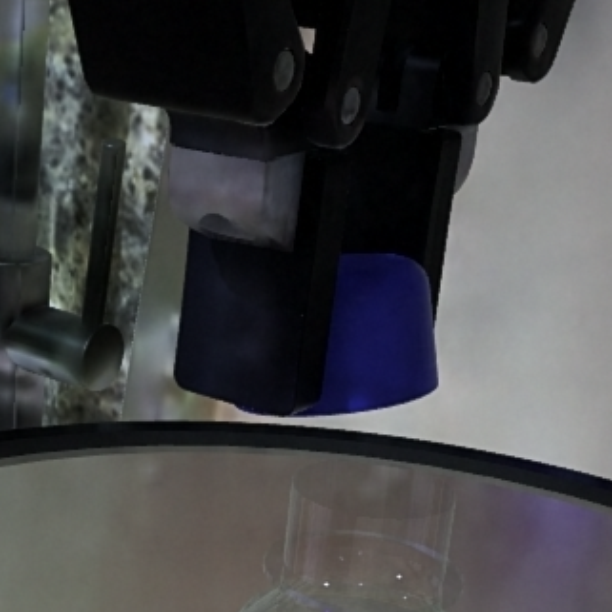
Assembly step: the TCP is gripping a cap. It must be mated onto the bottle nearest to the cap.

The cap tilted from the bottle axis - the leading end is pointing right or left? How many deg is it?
12 degrees right
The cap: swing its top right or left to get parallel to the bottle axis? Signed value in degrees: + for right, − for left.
12
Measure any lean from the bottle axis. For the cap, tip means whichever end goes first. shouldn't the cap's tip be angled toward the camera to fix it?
no
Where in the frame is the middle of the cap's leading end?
[335, 395]
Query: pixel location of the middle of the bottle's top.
[373, 488]
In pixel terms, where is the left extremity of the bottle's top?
[291, 478]
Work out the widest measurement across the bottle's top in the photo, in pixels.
164
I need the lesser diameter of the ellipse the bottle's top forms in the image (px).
57
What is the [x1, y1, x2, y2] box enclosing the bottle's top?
[292, 459, 456, 519]
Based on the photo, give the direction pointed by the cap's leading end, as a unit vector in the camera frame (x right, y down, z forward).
[0.12, 0.96, 0.23]
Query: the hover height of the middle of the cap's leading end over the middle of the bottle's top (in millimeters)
14.4
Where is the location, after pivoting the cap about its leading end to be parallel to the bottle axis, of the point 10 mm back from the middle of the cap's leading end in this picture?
[343, 332]
